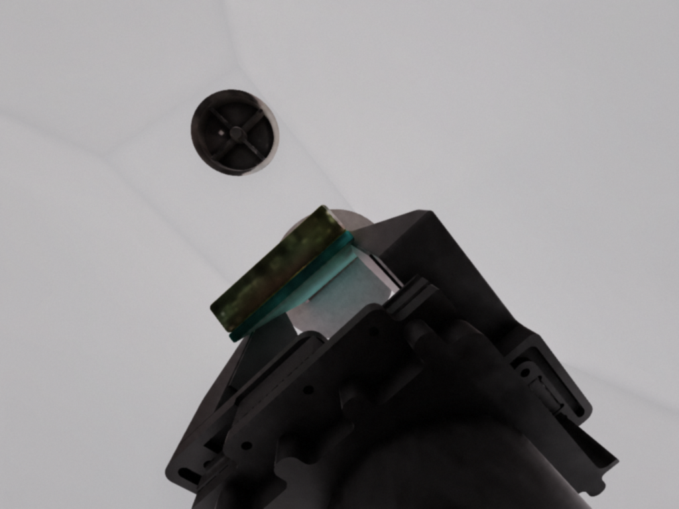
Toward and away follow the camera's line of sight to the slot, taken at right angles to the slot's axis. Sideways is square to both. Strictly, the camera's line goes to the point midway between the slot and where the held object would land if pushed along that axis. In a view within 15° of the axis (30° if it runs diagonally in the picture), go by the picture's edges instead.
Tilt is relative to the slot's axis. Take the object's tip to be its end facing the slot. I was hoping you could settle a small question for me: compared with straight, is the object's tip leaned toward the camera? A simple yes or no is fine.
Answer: No
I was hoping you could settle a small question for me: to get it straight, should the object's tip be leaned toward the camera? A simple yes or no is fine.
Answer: Yes
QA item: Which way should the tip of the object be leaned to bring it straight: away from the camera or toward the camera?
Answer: The tip should be leaned 11° toward the camera.
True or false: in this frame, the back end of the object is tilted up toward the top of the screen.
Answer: False
